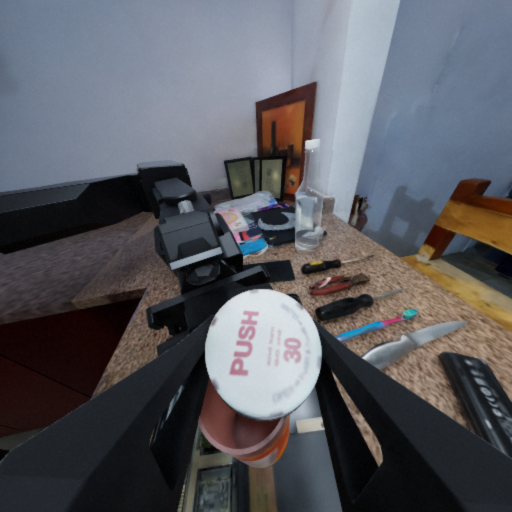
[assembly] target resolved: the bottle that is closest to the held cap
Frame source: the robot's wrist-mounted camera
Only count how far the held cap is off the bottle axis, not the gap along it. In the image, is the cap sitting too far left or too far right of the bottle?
Right

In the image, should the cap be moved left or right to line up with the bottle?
Left

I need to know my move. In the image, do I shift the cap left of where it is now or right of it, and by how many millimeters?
Left of it, 15.2 mm

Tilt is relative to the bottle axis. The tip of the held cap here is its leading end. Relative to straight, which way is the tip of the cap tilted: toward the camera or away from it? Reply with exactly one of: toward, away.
away

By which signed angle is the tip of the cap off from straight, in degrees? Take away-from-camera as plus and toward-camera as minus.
+13°

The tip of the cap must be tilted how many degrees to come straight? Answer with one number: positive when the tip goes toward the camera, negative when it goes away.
+13°

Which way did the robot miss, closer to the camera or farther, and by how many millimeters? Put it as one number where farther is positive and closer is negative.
+9.0 mm

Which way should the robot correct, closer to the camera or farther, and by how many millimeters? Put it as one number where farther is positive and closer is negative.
-9.0 mm

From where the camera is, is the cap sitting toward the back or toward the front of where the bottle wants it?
back
